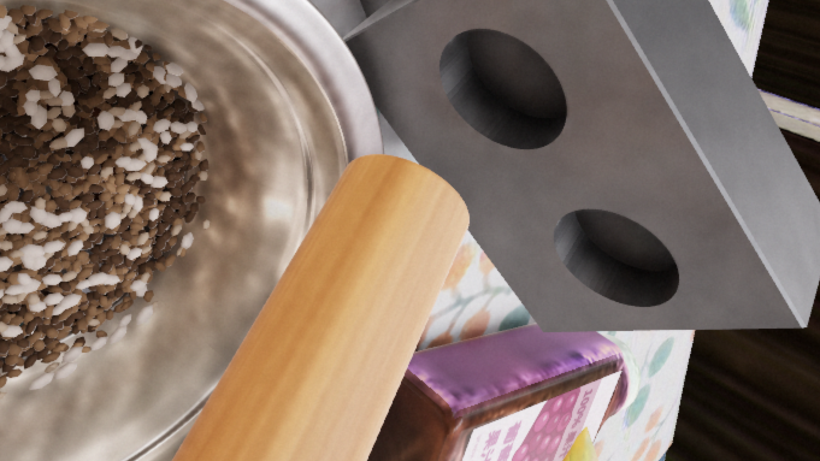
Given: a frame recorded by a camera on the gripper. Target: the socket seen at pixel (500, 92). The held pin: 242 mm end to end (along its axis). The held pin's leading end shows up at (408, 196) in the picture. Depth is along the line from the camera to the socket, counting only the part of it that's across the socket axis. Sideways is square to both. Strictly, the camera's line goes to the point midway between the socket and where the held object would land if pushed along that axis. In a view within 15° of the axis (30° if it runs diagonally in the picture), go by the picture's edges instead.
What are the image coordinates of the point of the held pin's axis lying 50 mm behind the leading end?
(280, 444)
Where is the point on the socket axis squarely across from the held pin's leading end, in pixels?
(446, 153)
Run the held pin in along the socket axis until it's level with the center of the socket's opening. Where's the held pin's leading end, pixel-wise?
(460, 136)
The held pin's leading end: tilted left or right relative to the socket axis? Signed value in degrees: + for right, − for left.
-12
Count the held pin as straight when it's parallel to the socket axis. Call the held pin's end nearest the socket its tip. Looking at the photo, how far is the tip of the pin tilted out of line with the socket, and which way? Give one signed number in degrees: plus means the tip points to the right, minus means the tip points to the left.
-12°
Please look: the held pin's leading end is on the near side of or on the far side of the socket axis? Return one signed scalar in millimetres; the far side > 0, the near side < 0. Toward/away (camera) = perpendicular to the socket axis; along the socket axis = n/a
18.7
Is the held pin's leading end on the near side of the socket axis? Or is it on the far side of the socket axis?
far side
